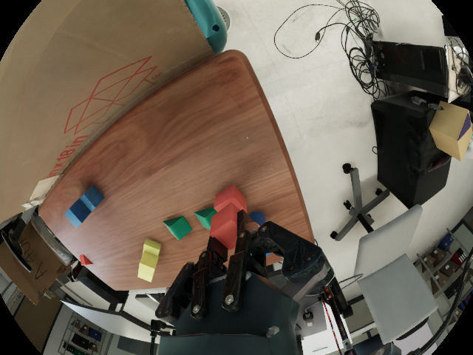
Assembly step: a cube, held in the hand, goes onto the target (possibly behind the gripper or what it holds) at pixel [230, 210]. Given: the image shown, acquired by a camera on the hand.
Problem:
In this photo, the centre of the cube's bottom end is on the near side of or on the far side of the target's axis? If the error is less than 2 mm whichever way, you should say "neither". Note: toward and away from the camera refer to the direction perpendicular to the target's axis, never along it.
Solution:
near side
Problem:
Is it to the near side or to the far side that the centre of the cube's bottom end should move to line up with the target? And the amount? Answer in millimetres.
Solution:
7.9 mm to the far side
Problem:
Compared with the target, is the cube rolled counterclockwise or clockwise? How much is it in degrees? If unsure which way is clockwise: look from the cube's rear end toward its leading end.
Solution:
6° counterclockwise
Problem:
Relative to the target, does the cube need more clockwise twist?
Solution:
Yes.
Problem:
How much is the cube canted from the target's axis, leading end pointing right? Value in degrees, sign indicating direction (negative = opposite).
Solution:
-2
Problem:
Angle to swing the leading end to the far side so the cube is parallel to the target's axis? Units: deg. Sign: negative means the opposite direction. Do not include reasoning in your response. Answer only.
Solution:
-3
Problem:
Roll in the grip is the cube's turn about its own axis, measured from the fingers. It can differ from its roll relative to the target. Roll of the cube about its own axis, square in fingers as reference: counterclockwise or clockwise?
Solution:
counterclockwise
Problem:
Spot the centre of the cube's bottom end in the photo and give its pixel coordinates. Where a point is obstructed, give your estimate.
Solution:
(230, 217)
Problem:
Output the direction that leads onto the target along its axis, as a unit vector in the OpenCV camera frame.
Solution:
[-0.02, -0.46, 0.89]
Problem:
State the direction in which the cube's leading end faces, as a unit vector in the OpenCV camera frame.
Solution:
[-0.05, -0.42, 0.91]
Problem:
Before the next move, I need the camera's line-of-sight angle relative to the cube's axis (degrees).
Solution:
37
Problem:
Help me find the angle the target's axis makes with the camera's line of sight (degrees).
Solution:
38
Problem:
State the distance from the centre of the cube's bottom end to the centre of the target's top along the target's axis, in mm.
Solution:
22.3
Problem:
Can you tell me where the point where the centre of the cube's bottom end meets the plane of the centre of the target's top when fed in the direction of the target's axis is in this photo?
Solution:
(230, 205)
